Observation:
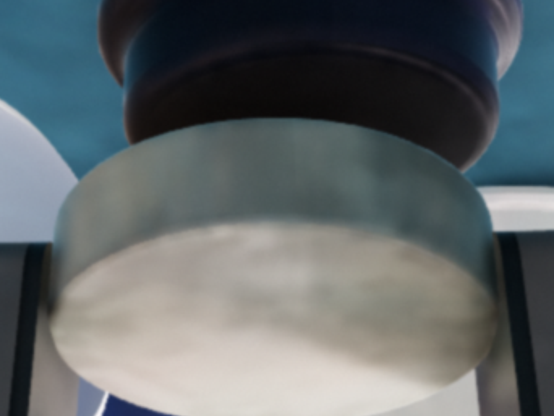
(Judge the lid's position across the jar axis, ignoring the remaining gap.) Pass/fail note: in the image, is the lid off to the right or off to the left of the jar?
Off to the left
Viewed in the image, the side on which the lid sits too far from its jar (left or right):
Left
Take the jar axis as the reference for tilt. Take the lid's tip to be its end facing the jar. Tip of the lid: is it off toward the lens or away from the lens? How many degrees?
Away from the lens, 7°
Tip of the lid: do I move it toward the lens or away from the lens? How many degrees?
Toward the lens, 7°
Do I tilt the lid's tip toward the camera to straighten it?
Yes.
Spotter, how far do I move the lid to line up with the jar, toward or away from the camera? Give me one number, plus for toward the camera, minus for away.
+3.3 mm
